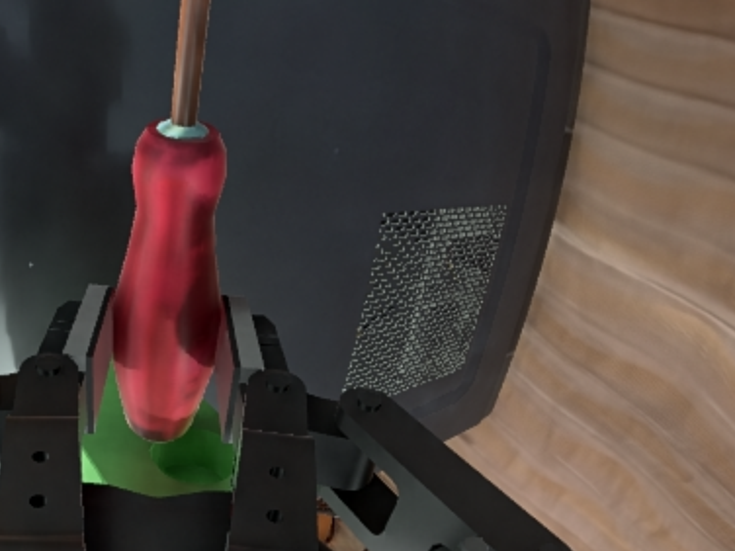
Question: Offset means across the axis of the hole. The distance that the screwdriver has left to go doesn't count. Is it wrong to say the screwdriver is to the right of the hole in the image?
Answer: Yes
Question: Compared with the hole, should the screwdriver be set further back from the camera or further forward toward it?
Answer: Further forward
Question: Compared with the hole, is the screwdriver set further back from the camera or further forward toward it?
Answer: Further back
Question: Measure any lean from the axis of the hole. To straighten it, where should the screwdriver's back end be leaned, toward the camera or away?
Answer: It should be leaned away from the camera.
